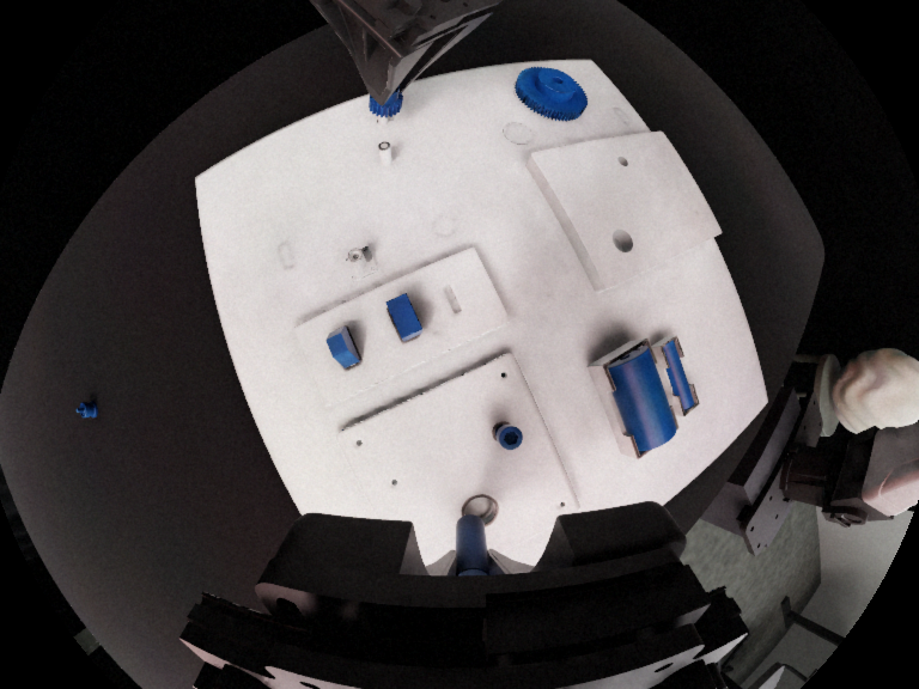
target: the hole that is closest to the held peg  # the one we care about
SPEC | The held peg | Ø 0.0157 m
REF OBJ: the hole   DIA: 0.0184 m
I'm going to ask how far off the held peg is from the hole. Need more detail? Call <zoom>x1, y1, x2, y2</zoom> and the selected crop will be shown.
<zoom>420, 480, 540, 600</zoom>
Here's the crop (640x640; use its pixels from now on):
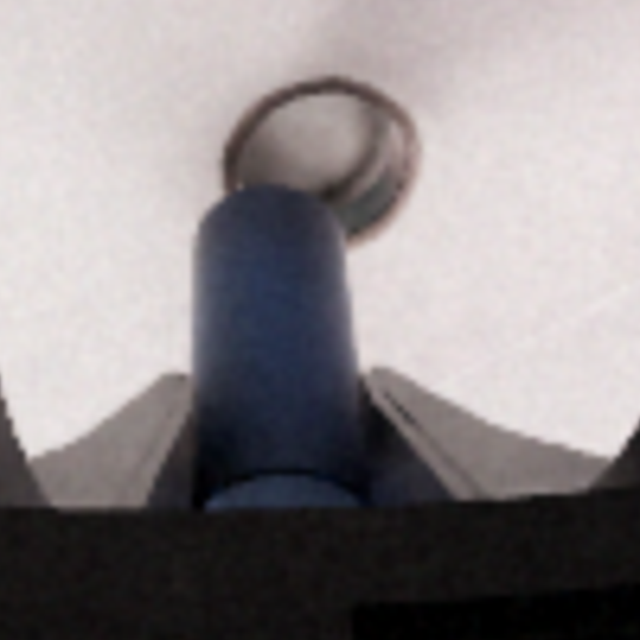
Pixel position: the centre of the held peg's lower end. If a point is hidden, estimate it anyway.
(268, 244)
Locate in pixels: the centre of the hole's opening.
(323, 168)
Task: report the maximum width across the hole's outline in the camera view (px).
170 px
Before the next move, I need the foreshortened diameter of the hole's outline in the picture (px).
146 px
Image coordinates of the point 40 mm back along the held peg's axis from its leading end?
(279, 474)
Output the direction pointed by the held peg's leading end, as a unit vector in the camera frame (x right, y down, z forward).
[0.01, -0.01, 1.00]
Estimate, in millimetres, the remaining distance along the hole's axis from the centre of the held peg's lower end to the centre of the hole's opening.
9.8 mm
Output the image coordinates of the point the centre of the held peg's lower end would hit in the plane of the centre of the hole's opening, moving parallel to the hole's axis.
(255, 207)
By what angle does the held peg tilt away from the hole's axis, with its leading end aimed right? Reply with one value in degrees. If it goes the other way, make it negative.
8
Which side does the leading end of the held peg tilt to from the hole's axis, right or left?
right
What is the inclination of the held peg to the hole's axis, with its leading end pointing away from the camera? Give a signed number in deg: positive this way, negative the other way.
-3
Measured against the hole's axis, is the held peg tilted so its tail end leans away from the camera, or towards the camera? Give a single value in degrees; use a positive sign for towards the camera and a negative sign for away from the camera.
-3
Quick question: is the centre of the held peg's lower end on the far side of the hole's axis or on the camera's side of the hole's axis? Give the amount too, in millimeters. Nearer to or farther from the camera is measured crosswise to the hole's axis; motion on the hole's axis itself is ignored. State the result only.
far side, 1.6 mm
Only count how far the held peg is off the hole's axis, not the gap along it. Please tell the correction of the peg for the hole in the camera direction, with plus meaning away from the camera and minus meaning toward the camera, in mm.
-1.6 mm
